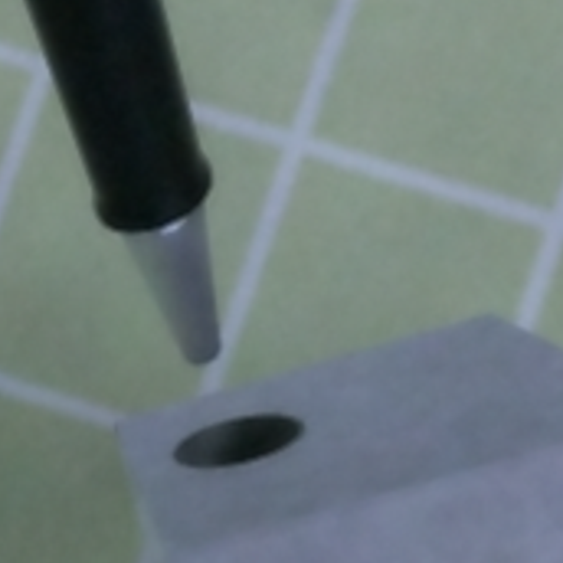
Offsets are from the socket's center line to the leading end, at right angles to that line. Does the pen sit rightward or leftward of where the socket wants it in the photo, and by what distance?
Leftward, 1.2 mm
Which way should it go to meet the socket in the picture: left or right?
Right
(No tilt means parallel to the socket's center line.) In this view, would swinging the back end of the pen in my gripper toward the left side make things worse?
Yes
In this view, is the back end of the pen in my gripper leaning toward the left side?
Yes
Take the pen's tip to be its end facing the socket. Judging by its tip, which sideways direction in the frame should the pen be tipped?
Left
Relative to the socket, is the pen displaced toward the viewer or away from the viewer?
Toward the viewer
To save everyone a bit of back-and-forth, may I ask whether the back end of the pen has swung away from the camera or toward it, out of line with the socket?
Toward
